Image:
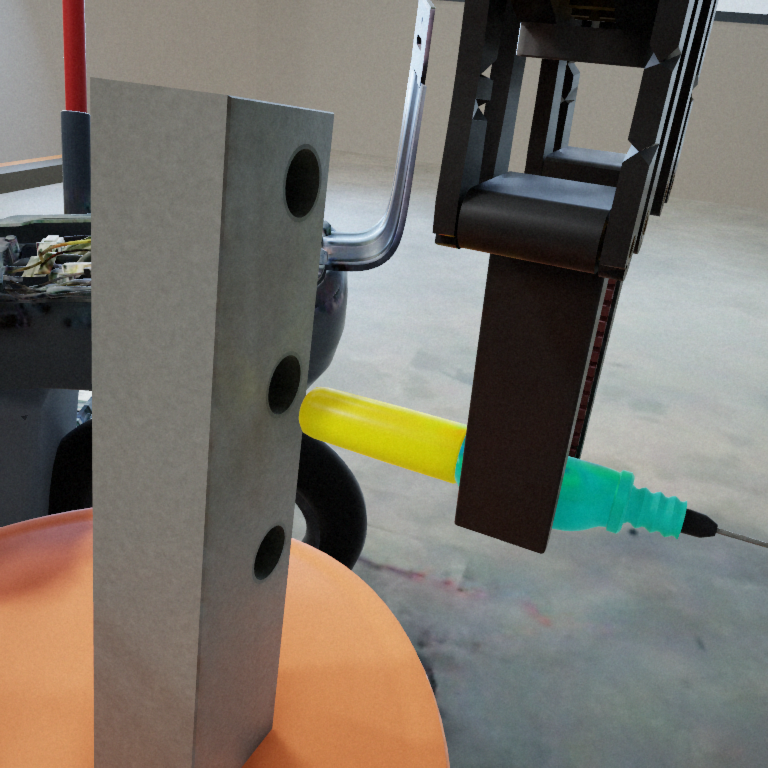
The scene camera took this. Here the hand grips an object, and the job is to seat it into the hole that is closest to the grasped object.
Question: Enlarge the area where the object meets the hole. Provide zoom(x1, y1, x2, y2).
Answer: zoom(200, 230, 550, 580)
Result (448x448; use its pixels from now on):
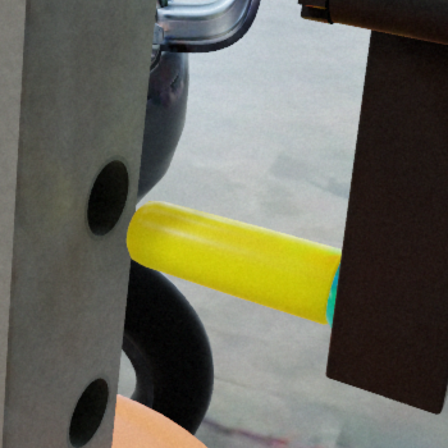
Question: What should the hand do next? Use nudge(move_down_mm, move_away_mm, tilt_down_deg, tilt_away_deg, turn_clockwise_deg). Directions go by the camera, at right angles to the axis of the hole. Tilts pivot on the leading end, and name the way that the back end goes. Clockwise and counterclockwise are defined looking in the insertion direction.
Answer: nudge(-5.0, 7.8, 0, -1, 0)
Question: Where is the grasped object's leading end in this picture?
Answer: (135, 228)
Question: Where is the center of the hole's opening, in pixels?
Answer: (108, 198)
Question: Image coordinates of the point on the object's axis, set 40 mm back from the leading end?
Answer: (297, 276)
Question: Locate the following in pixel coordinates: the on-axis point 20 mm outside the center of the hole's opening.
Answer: (181, 219)
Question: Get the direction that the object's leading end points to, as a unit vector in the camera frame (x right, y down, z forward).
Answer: [-0.91, -0.25, 0.32]
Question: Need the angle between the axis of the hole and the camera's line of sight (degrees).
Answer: 63°
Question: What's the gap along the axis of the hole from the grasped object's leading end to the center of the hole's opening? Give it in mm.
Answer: 13 mm
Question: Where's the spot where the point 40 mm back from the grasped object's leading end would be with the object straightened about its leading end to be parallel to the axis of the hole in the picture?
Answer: (296, 276)
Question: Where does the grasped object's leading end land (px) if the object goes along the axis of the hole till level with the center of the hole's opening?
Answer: (87, 214)
